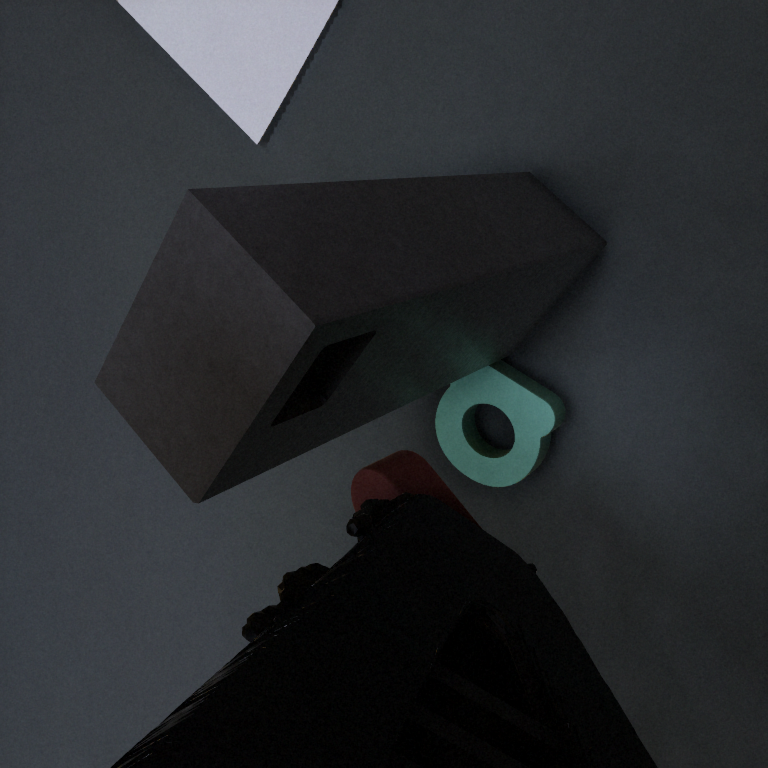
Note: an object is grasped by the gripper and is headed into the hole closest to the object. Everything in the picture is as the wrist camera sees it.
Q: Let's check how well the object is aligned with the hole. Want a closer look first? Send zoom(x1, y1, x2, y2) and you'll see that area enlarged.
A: zoom(160, 260, 420, 520)
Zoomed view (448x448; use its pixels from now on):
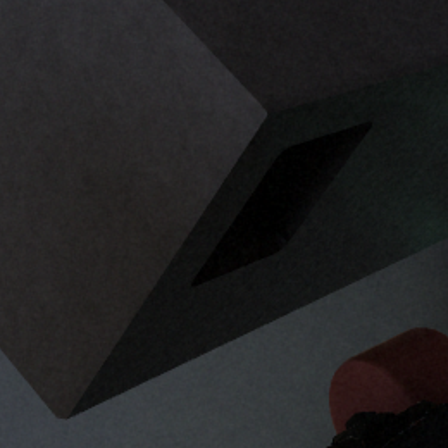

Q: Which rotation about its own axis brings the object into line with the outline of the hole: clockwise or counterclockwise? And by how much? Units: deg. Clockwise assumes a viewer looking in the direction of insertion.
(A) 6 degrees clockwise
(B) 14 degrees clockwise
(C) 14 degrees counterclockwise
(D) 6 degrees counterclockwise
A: B

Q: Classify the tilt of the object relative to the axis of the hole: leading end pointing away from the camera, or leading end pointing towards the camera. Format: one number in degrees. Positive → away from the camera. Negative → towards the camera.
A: 6

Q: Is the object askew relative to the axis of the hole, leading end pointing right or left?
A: Right

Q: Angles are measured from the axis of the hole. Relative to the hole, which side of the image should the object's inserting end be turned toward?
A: Left
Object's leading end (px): (367, 354)
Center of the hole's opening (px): (282, 203)
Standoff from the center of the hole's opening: 12 mm
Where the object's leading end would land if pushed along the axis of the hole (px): (253, 229)
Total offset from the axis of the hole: 3 mm
